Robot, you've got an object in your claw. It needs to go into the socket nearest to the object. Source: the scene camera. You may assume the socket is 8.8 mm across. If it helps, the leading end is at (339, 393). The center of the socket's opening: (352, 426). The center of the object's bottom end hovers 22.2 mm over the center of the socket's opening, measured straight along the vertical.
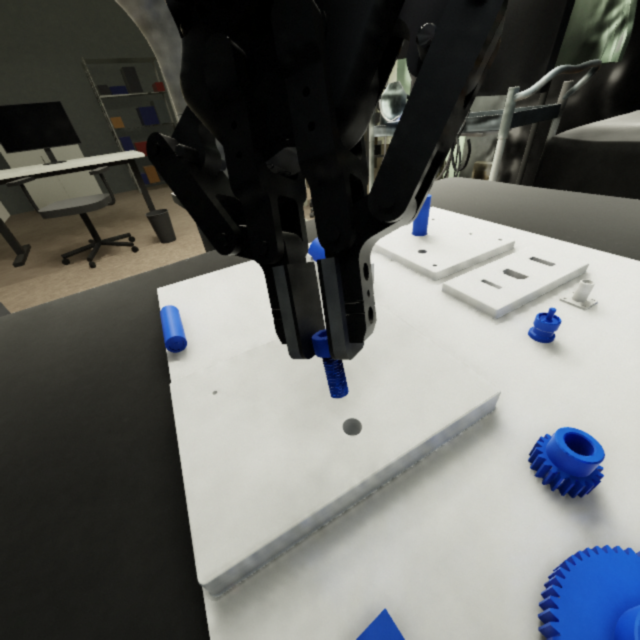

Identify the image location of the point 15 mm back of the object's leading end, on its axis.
(332, 362)

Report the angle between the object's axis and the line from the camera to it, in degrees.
59

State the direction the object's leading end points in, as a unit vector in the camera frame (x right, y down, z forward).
[0.21, 0.94, 0.28]

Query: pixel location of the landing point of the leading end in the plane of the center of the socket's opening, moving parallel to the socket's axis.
(342, 424)

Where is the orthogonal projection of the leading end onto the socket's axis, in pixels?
(350, 396)

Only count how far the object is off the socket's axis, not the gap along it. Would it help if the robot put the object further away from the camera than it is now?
No

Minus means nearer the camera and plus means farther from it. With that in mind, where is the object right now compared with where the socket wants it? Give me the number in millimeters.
+1.6 mm

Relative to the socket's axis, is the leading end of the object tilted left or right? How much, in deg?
7° right

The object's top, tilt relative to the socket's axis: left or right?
left

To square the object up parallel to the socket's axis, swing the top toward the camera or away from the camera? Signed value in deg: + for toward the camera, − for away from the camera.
20

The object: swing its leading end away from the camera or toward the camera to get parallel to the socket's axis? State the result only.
away
